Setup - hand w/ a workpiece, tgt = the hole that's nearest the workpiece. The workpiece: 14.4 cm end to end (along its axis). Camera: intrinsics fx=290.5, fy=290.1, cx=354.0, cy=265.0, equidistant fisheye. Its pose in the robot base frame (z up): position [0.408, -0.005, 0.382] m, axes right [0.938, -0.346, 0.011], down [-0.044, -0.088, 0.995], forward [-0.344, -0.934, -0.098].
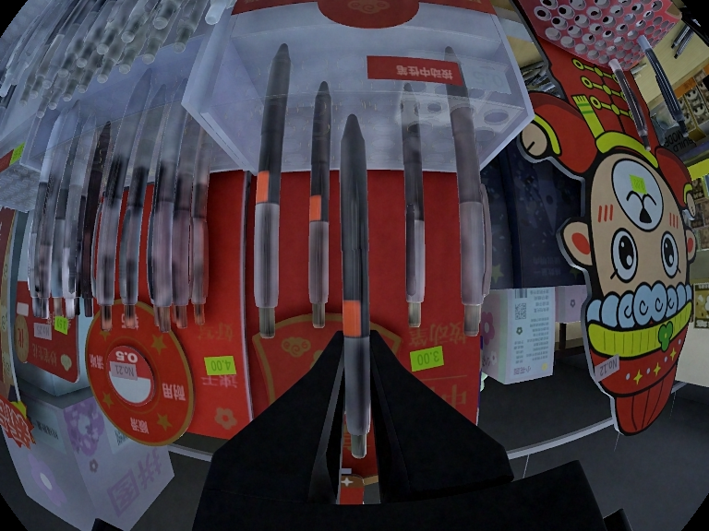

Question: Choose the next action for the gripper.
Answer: Tilt the workpiece's rear end 3° towards the camera, pivoting on its leading end. Shift the workpiece 2.2 mm away from the camera. Then guide it straight in.
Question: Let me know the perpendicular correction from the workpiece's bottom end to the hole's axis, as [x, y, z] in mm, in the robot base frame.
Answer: [-1.4, -1.9, 0.0]
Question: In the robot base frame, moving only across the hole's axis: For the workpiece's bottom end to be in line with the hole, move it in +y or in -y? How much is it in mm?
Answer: -y, 1.9 mm
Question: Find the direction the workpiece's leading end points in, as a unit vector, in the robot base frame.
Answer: [0.01, 0.05, -1.00]
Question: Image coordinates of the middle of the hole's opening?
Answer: [350, 108]
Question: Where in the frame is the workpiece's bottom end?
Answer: [352, 115]
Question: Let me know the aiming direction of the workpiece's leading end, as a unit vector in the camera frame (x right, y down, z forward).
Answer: [-0.02, -1.00, 0.05]
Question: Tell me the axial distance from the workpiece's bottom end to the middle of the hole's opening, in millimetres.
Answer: 5.6 mm
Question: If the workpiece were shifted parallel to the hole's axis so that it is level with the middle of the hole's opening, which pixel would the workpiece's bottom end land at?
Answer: [351, 105]
